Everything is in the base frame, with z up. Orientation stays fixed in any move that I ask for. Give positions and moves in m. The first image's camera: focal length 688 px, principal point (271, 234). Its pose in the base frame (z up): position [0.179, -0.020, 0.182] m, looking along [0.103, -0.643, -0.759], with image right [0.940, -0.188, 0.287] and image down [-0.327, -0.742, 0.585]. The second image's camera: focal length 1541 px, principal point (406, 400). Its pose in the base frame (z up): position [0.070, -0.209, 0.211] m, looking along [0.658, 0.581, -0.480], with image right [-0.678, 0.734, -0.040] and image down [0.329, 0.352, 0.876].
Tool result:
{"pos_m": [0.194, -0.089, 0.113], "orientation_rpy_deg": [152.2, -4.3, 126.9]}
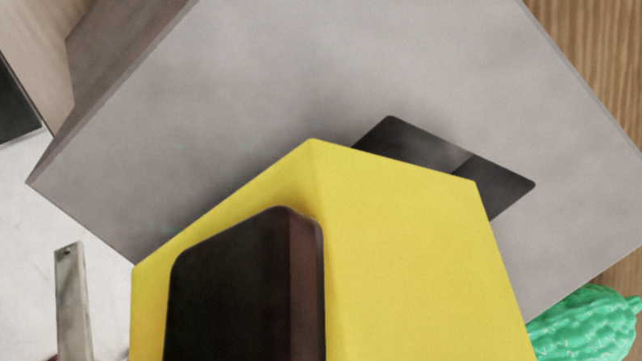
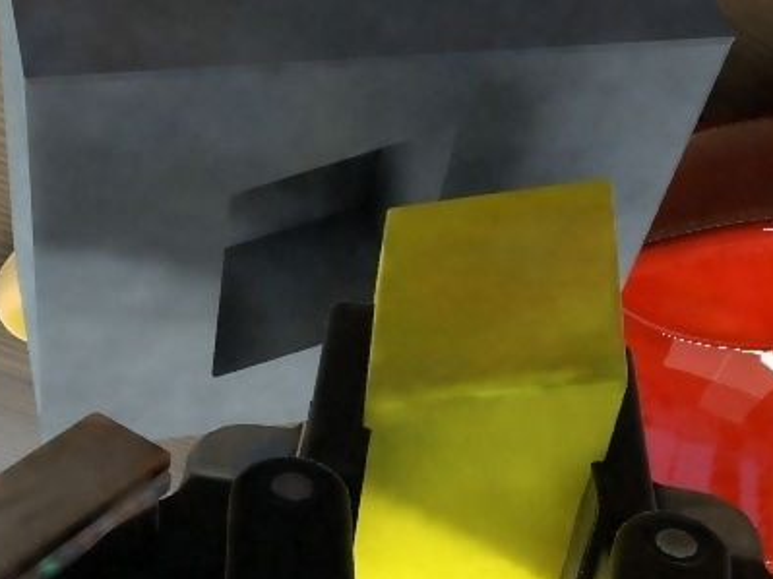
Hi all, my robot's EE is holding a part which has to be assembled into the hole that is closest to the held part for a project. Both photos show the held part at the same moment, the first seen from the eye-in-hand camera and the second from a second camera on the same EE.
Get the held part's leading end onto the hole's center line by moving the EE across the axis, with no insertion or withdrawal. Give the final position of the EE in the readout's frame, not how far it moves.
[0.206, -0.100, 0.118]
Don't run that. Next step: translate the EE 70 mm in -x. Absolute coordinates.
[0.124, -0.089, 0.113]
